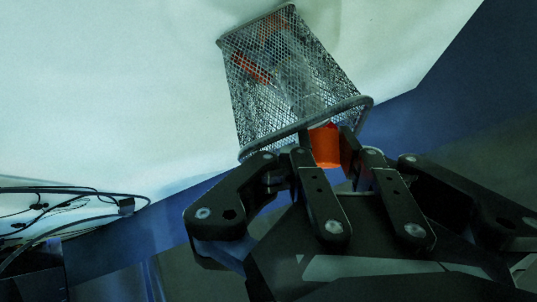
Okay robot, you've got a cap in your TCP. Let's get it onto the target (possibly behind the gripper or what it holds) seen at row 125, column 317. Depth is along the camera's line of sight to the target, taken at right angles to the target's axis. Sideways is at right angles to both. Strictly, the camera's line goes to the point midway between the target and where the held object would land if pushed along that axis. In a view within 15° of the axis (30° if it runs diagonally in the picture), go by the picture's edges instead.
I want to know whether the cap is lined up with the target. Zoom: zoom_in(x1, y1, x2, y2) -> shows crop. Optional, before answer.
zoom_in(270, 80, 370, 180)
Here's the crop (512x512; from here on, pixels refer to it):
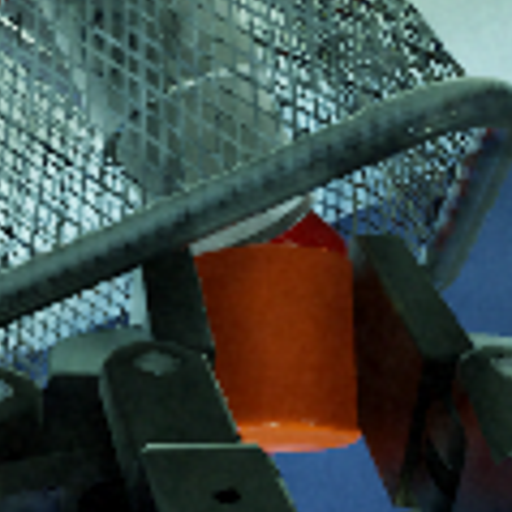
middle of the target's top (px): (241, 231)
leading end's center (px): (258, 272)
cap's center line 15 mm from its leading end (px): (261, 371)
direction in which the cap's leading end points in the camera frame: [0.02, -0.98, 0.21]
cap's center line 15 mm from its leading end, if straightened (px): (301, 363)
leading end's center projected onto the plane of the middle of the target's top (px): (241, 235)
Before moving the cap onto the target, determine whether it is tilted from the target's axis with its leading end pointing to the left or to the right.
right
